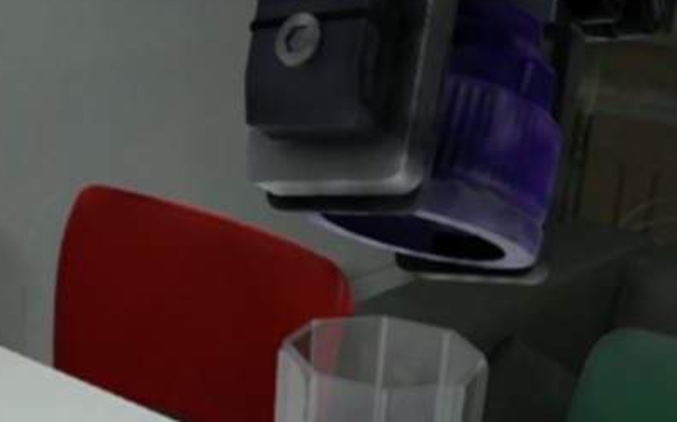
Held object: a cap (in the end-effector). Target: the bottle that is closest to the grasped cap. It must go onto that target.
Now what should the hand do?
Tilt the cap's rear end 8 deg left and 26 deg towards the camera, pivoting on its bottom. Move the cap 1.9 mm left and 6.3 mm towards the camera. Then push it straight on.
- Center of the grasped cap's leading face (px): [412, 235]
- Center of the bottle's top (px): [386, 350]
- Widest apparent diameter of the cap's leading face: 254 px
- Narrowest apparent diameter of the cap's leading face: 47 px
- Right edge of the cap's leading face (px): [535, 264]
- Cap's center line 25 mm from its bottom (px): [456, 47]
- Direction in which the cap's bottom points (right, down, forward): [-0.23, 0.97, -0.03]
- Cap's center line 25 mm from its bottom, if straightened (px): [431, 31]
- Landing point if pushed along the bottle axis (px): [402, 334]
